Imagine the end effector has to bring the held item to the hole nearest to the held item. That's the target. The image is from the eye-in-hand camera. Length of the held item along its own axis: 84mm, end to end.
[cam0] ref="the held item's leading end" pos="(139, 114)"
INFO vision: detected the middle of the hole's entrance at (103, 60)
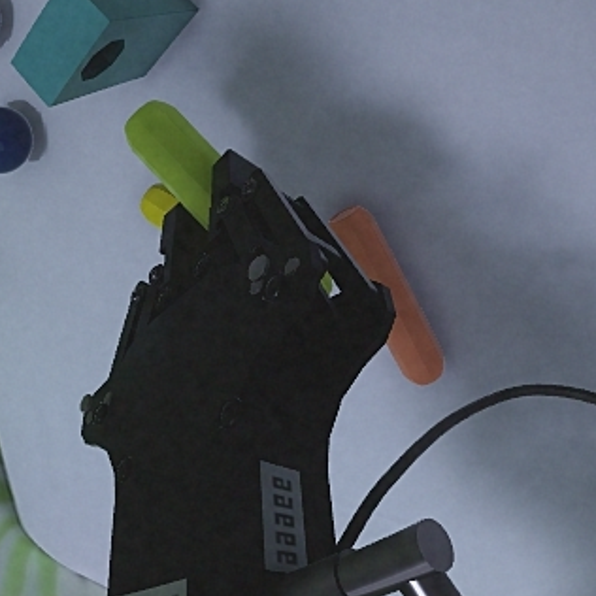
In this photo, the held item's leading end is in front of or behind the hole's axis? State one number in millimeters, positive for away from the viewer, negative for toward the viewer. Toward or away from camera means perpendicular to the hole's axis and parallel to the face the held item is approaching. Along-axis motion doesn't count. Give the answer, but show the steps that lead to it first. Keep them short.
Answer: Leading end at (139, 114), hole at (103, 60)
Gap along the axis ≈ 25.7 mm
Pushed straight in, it lands at (89, 60)
Its miss has a component of 9.3 px toward the viewer
Scale that way ≈ 0.97 px/mm
Offset = 9.3 / 0.97 = 9.6 mm
Answer: -9.6
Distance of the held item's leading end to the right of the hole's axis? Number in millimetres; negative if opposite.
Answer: -3.5
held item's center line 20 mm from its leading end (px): (180, 158)
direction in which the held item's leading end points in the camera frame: [-0.69, -0.72, 0.02]
